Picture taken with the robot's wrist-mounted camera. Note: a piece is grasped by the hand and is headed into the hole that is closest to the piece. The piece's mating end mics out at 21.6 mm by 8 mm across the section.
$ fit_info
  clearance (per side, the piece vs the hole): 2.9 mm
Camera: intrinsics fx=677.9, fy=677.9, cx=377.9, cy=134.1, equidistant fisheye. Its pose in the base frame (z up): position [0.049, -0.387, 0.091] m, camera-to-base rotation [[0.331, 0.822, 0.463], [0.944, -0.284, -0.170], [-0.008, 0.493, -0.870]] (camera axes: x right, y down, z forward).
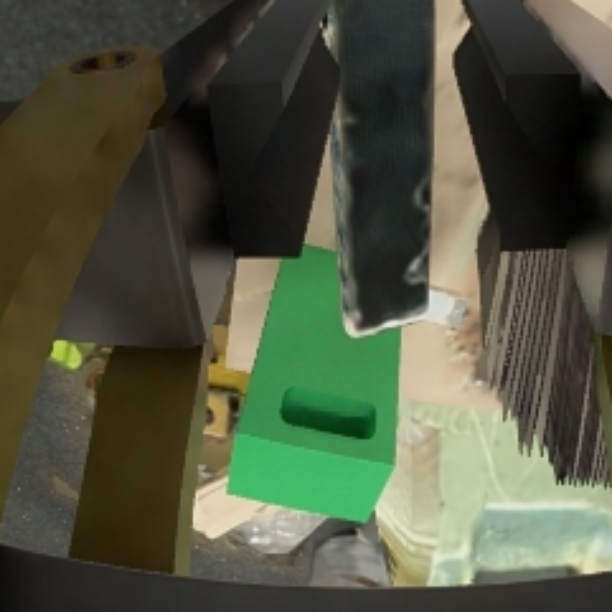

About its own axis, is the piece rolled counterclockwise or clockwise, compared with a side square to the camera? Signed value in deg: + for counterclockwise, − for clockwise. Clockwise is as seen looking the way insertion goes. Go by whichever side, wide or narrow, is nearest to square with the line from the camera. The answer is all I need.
+18

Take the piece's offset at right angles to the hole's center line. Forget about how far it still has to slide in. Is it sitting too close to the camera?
No

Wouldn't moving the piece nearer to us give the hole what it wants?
Yes

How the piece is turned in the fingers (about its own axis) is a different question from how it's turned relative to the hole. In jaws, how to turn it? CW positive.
+19°

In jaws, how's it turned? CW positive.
-19°

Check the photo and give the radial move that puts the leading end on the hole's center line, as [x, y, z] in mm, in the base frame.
[-3.9, -6.0, 3.4]

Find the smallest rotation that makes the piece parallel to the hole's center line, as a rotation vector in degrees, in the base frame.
[1, 1, -15]

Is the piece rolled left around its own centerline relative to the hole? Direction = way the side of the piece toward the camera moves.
No

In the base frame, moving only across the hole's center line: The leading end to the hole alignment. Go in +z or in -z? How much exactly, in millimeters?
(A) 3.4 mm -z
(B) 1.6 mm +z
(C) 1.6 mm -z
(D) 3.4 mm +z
D

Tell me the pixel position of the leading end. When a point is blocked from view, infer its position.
(386, 323)

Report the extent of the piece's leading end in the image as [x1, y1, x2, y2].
[344, 306, 427, 340]

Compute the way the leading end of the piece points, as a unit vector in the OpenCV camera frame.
[0.02, 0.88, 0.47]

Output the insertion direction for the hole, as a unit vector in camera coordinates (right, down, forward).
[-0.24, 0.84, 0.48]

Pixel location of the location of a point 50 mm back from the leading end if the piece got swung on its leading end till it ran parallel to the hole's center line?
(445, 158)

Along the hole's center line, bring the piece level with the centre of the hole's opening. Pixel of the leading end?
(354, 408)

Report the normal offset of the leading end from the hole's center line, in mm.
8.0 mm
